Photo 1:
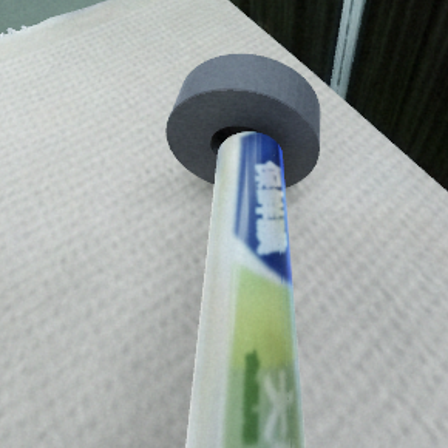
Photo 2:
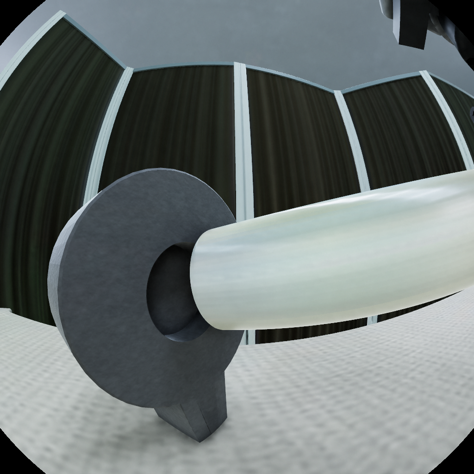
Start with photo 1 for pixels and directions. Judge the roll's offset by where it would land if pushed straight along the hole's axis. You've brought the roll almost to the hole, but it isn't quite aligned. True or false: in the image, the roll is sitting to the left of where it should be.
False
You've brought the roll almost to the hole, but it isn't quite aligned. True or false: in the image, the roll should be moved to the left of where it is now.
True
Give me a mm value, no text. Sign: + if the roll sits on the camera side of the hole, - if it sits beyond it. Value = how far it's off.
6.1
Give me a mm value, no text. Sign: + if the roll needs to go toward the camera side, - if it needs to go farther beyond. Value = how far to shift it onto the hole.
-6.1
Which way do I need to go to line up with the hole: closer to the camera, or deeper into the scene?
Deeper into the scene.
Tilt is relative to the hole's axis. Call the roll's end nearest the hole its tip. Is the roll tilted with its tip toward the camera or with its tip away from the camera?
It's tilted 8.5° with its tip away from the camera.
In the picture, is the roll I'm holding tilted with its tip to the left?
Yes
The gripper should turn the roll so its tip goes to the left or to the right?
So the tip goes to the right.
